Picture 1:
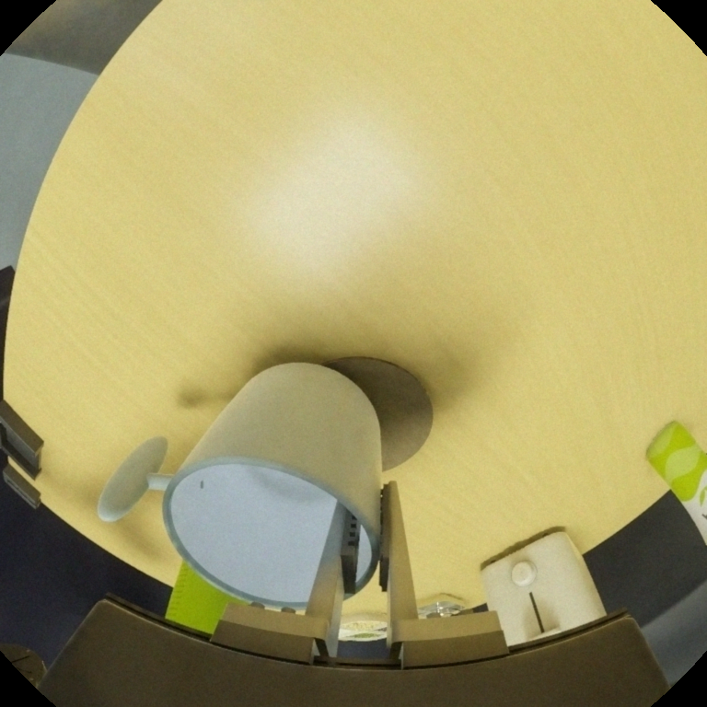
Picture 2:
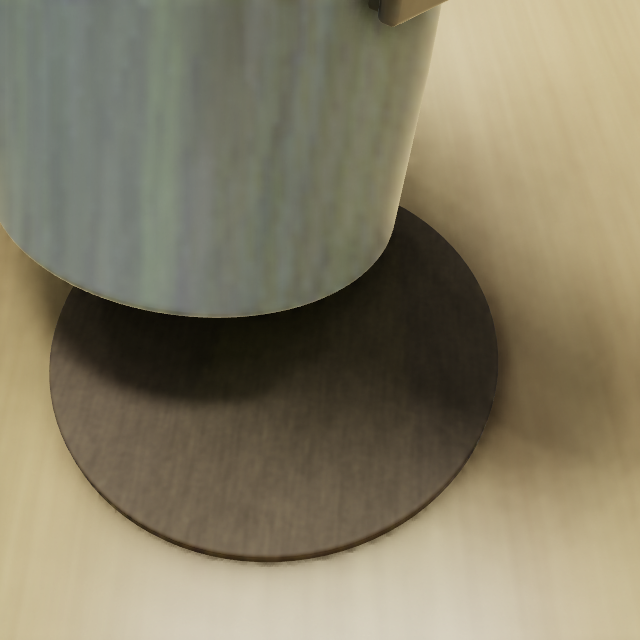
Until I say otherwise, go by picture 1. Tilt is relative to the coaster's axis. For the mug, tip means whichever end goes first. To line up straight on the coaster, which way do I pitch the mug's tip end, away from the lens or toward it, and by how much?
Toward the lens, 16°
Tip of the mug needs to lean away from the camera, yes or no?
No
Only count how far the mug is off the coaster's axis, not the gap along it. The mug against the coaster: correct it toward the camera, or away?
away
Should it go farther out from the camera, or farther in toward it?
Farther out from the camera, 7 mm.
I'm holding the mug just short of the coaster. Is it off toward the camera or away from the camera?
It's off toward the camera.
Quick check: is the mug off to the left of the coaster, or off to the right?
It's off to the left.
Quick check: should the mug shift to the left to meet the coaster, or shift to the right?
It should shift to the right.
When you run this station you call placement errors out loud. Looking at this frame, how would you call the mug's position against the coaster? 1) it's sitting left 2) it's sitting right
1
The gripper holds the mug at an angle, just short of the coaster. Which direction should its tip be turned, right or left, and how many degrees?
Left, 3 degrees
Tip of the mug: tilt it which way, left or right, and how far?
3° to the left
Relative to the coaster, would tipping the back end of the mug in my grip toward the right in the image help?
Yes
